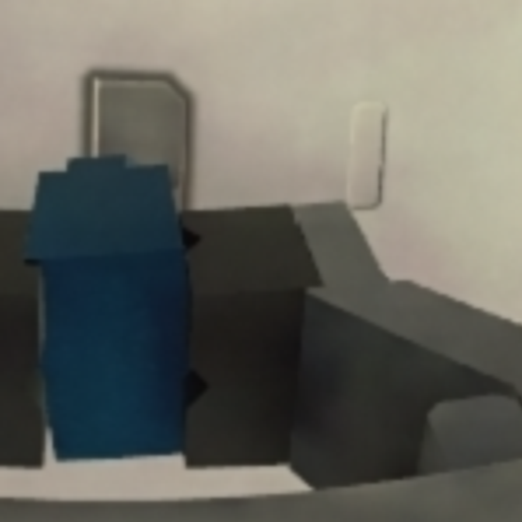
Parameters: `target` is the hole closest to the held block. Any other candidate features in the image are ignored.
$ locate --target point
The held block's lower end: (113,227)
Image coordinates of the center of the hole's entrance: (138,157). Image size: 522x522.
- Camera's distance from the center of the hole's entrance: 12.6 cm
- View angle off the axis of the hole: 17°
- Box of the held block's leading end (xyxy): [68, 154, 156, 296]
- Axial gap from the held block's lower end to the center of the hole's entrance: 21.8 mm
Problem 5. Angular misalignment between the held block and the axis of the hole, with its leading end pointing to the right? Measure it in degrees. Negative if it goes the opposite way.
-4
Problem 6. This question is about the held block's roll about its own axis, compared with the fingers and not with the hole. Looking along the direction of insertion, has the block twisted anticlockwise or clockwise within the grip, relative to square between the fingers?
anticlockwise
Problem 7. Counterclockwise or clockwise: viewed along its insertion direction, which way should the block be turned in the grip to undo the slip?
It should be turned clockwise in the grip.
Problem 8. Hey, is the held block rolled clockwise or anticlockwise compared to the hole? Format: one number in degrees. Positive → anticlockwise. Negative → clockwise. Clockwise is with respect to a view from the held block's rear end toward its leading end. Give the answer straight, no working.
6
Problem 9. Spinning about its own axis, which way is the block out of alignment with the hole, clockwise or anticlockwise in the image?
It's out anticlockwise.
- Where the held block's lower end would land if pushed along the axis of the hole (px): (123,164)
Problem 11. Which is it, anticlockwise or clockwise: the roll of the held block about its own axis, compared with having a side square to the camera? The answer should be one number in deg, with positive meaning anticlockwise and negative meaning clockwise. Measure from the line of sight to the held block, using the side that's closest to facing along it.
4
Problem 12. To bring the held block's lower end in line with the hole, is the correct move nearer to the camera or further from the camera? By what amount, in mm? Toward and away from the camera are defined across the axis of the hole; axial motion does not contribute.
Nearer, 1.2 mm
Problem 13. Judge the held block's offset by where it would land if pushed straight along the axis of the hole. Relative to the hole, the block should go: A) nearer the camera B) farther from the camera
A
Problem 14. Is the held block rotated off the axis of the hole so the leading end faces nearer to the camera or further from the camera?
Nearer
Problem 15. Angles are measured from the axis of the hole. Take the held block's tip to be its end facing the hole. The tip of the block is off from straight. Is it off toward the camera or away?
toward
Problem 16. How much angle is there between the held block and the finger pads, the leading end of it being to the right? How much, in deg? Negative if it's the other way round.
0
